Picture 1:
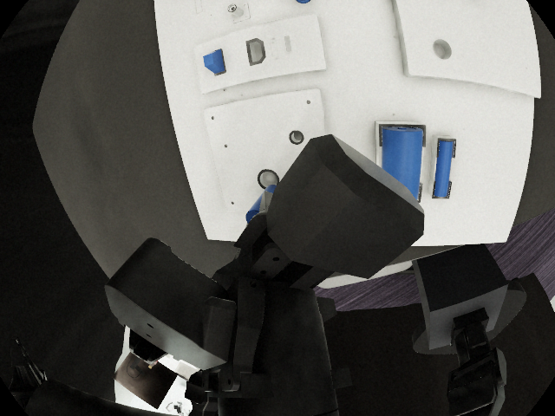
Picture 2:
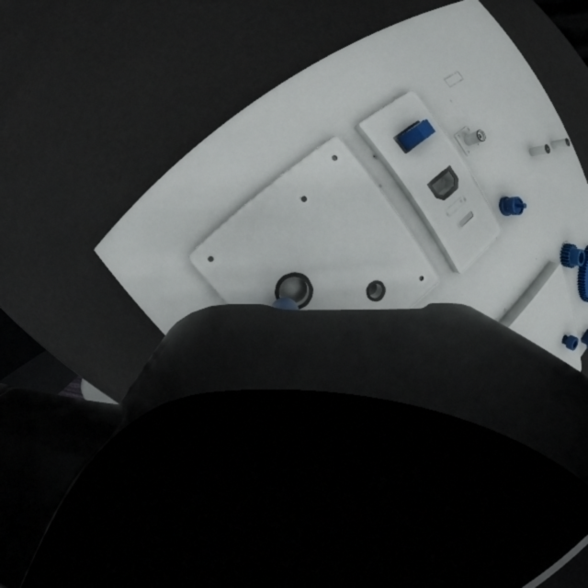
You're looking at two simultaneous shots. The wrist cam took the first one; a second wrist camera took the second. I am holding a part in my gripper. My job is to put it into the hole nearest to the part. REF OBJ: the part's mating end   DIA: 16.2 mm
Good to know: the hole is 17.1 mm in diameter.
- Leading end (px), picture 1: (273, 192)
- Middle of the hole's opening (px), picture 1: (268, 180)
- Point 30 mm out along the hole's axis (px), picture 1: (257, 193)
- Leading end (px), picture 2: (284, 311)
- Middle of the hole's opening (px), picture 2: (294, 291)
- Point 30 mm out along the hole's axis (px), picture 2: (300, 304)
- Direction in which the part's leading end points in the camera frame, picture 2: [-0.09, -0.21, 0.97]
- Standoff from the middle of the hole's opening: 3.0 mm
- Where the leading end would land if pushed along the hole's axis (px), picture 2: (283, 309)
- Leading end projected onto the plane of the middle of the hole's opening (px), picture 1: (274, 190)

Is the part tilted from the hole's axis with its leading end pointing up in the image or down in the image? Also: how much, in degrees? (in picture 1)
Hard to tell from this view: somewhere between 18.0° up and 10.0° down. I'd look again from closer, or from another side.

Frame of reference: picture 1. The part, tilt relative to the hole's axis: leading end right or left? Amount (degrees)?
Can't tell exactly from this view: probably between 18.0° left and 11.0° right. A closer look or another angle would help.

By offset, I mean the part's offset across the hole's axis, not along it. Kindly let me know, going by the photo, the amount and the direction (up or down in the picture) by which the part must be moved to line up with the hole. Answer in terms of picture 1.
Up, 10.3 mm

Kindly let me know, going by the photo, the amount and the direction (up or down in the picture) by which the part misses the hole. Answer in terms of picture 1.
Down, 10.3 mm

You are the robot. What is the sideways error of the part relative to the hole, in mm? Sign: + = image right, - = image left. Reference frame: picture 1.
+6.0 mm

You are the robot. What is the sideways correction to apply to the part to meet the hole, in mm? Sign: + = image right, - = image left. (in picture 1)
-6.0 mm
